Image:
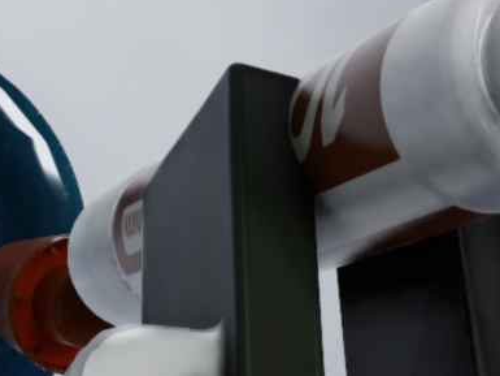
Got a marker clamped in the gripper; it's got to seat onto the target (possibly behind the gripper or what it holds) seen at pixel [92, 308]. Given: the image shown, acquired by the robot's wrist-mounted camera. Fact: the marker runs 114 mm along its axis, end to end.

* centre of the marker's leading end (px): (137, 257)
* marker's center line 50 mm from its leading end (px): (308, 179)
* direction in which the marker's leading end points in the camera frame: [-0.45, 0.20, 0.87]
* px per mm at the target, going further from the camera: 7.2
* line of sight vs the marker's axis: 21°
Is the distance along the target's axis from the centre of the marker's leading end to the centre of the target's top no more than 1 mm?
no
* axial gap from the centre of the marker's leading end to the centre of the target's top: 10.8 mm
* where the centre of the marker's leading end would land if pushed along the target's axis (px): (104, 252)
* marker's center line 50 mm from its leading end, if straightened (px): (343, 290)
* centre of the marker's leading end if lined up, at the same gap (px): (125, 316)
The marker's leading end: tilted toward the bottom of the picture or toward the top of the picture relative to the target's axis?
down
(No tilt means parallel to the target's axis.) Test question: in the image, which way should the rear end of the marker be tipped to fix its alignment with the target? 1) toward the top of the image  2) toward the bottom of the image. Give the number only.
2
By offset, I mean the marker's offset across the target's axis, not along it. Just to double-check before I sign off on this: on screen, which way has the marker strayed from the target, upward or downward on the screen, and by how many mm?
Upward, 7.4 mm
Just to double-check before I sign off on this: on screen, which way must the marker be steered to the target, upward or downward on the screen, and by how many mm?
Downward, 7.4 mm
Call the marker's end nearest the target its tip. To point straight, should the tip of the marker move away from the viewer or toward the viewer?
toward
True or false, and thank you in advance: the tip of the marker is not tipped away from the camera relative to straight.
False
